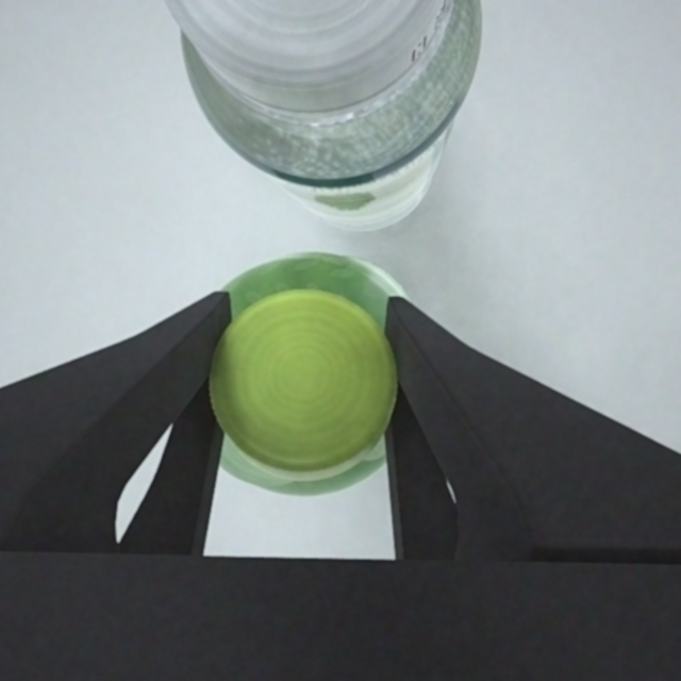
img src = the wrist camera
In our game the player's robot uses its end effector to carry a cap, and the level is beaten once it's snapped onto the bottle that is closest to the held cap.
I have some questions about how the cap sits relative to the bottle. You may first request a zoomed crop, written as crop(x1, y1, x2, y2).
crop(90, 220, 460, 590)
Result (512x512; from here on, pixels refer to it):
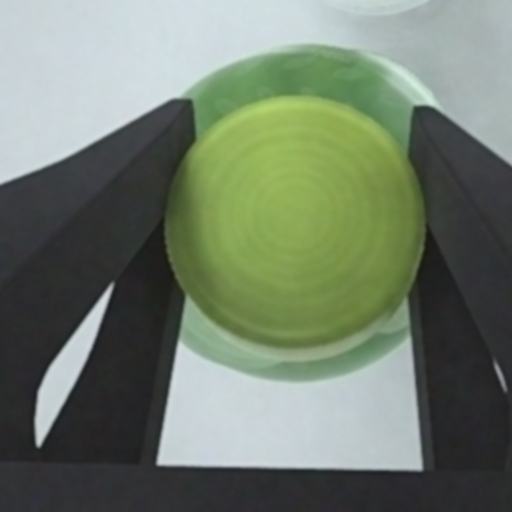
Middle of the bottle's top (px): [242, 277]
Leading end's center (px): [298, 237]
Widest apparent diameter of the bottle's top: 191 px
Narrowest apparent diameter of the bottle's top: 183 px
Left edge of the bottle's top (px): [147, 275]
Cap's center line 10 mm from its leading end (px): [295, 217]
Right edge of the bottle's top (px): [338, 278]
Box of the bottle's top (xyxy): [148, 182, 336, 369]
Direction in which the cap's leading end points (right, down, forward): [-0.02, 0.30, 0.95]
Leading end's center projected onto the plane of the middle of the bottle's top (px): [306, 226]
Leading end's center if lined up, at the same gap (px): [230, 291]
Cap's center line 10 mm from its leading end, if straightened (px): [286, 254]
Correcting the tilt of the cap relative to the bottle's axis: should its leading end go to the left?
No
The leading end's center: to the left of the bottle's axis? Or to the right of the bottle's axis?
Right
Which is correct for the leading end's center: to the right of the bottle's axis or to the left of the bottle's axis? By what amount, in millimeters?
9 mm right
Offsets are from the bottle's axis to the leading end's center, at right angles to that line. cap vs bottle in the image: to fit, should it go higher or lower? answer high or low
low
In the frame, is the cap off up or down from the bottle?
up
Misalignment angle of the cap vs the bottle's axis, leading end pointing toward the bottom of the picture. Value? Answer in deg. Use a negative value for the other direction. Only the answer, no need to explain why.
24.3
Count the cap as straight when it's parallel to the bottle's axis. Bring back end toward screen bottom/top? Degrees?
Toward screen bottom, 24.3°
